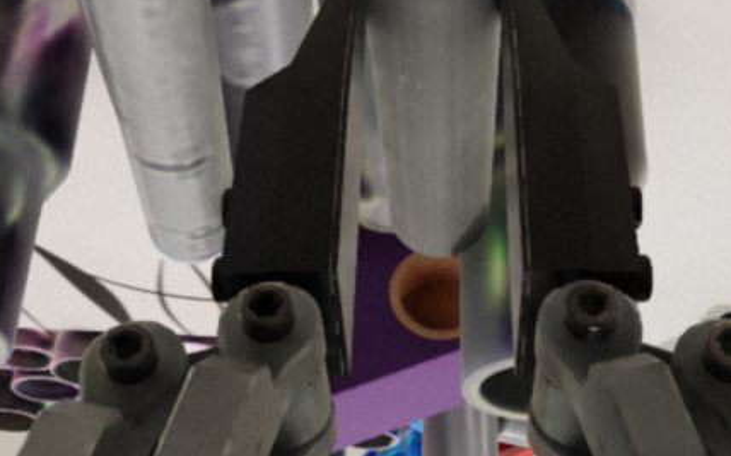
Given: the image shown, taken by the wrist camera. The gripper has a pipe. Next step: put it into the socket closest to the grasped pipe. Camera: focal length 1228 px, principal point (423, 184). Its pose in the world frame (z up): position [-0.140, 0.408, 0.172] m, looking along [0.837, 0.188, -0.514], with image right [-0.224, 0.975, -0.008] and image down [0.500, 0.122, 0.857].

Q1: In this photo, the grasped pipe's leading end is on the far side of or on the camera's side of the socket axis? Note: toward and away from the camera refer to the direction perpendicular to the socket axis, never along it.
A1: camera's side
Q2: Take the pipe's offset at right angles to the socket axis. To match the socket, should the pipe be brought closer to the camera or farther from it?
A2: Farther
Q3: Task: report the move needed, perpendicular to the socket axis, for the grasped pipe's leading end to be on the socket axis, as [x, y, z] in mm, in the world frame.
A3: [-0.6, 2.9, -12.0]
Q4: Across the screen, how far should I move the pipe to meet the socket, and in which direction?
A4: 1.9 mm to the right
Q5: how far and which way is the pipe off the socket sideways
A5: 1.9 mm left
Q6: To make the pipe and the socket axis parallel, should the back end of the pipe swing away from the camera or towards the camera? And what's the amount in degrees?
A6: away, 5.9 deg
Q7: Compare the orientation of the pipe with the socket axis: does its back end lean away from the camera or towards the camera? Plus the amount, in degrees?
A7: towards, 5.9 deg
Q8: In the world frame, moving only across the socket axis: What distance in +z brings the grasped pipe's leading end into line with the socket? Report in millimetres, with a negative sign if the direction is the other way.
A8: -12.0
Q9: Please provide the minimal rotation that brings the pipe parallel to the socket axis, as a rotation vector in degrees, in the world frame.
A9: [1, -5, -3]
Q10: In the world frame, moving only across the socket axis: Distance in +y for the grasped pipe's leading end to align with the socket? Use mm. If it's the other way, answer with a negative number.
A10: 2.9
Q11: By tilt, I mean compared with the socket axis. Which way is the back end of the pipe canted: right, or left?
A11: It's canted left.
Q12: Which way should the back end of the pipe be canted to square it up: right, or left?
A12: It should be canted right.
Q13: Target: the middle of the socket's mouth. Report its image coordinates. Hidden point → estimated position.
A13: (440, 292)
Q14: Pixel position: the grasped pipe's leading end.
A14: (439, 211)
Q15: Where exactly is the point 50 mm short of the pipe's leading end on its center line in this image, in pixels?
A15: (435, 81)
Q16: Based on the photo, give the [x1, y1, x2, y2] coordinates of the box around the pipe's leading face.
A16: [389, 167, 489, 258]
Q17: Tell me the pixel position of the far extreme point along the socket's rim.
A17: (444, 255)
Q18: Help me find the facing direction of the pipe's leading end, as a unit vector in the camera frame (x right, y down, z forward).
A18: [0.02, 0.43, 0.90]
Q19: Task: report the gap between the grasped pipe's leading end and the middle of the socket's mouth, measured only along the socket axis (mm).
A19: 59.8 mm
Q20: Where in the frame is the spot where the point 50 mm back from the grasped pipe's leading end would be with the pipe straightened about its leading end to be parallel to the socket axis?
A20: (453, 56)
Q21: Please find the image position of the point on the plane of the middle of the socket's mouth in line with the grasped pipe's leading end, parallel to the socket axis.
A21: (428, 337)
